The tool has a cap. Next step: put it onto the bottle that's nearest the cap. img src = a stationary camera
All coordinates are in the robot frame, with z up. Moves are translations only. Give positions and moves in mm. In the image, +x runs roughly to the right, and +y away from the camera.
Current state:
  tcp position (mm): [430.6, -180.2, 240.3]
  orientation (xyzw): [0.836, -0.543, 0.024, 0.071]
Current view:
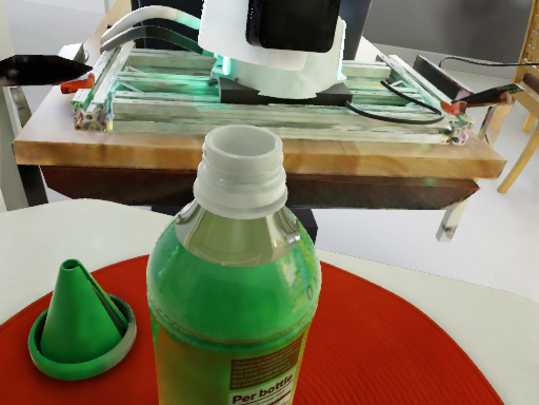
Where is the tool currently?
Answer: [430.6, -180.2, 240.3]
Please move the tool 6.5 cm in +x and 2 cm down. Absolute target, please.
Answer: [495.6, -180.2, 220.3]
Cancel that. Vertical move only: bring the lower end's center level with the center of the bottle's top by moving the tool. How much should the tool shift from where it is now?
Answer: [0.0, 0.0, -27.8]
